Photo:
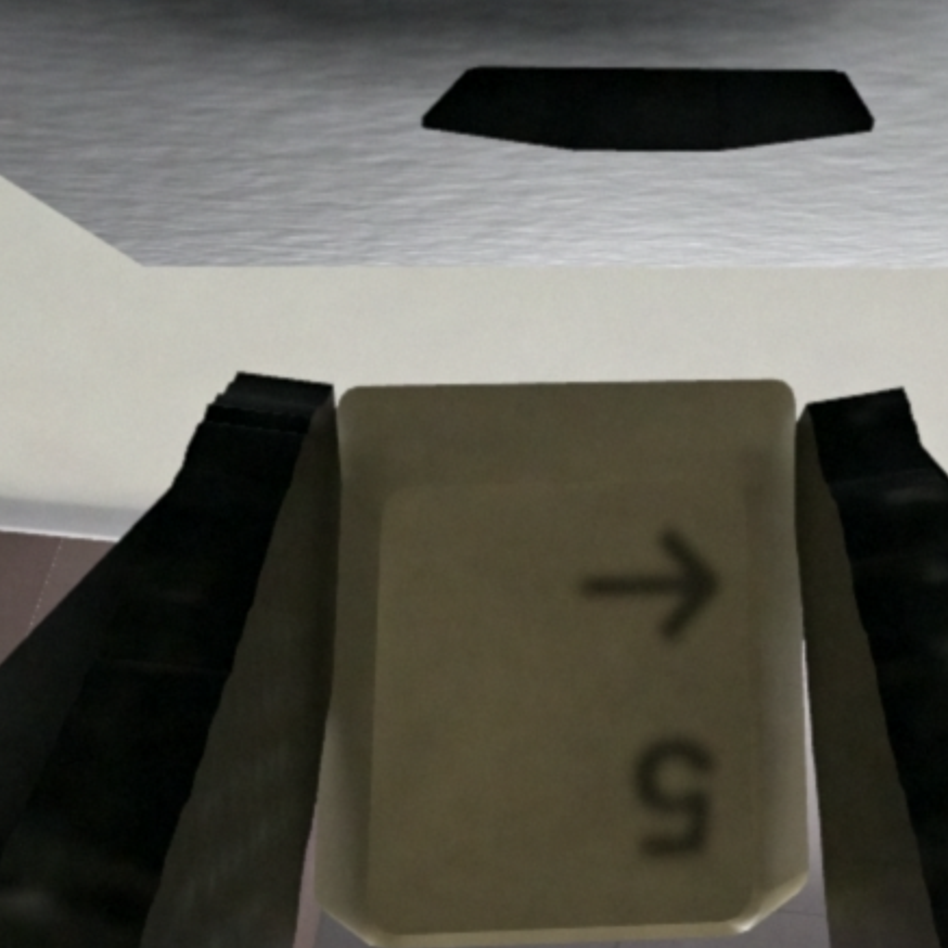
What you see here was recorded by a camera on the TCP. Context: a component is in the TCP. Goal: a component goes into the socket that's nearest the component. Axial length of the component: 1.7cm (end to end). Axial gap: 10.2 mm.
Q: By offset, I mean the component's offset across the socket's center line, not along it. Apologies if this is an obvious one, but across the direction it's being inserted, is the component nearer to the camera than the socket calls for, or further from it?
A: nearer
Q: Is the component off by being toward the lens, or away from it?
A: Toward the lens, 1.7 mm.
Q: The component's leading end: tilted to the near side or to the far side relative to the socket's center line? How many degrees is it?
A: Near side, 3°
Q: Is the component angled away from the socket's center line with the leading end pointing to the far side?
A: No
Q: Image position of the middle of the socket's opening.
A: (651, 113)
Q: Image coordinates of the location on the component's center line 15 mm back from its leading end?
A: (563, 844)
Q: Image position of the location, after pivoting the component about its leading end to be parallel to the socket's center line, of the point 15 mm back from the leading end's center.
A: (557, 848)
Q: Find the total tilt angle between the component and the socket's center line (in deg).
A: 3°
